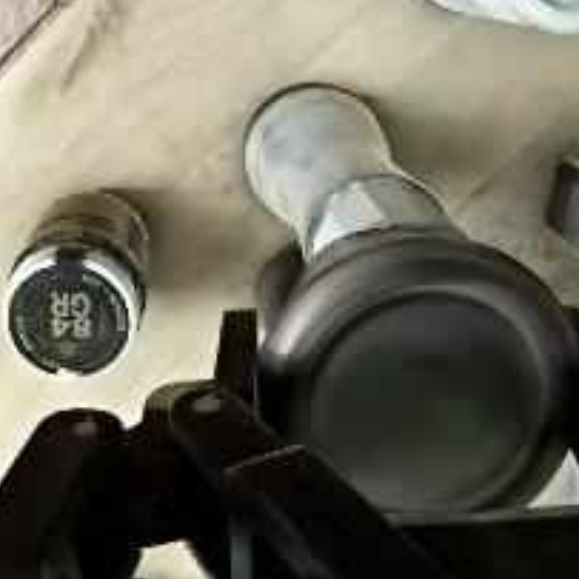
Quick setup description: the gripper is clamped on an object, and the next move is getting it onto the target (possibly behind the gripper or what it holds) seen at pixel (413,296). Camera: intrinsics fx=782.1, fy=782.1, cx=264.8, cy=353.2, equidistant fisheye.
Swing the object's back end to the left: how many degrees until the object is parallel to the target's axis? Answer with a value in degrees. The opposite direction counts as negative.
-6
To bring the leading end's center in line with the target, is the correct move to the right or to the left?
right
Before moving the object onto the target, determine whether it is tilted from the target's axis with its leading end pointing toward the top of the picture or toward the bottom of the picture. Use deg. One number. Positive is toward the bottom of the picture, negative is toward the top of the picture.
9
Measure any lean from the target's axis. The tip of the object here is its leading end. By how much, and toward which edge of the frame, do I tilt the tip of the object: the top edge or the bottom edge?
9° toward the top edge
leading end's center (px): (379, 320)
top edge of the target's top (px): (420, 220)
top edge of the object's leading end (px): (383, 226)
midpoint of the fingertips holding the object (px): (399, 337)
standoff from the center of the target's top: 8.2 mm
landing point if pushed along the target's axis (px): (372, 307)
